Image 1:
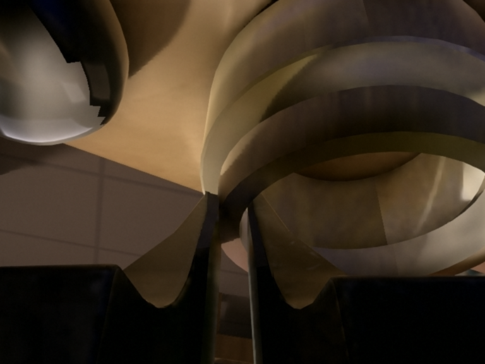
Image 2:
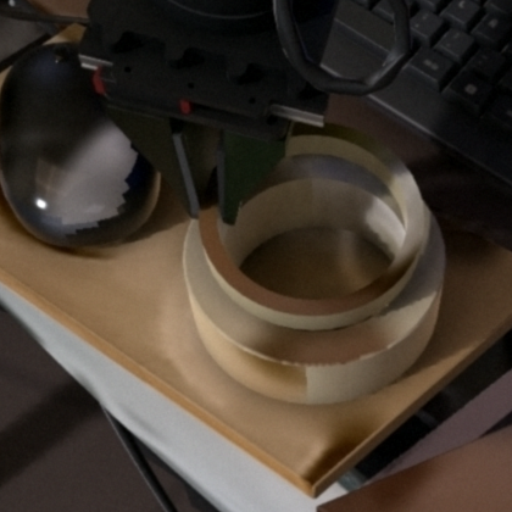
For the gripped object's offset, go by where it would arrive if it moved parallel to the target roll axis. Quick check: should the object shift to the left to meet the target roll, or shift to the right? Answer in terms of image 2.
It should shift to the right.

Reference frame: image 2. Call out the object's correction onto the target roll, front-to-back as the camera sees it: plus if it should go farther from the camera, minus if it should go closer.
-5.5 mm

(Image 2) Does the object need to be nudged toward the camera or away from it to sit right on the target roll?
Toward it

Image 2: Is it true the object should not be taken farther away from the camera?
Yes

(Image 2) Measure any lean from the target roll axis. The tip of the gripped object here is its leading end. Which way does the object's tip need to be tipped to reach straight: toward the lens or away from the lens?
Toward the lens, by 7°.

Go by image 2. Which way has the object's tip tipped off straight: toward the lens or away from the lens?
Away from the lens, by 7°.

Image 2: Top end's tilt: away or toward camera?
toward
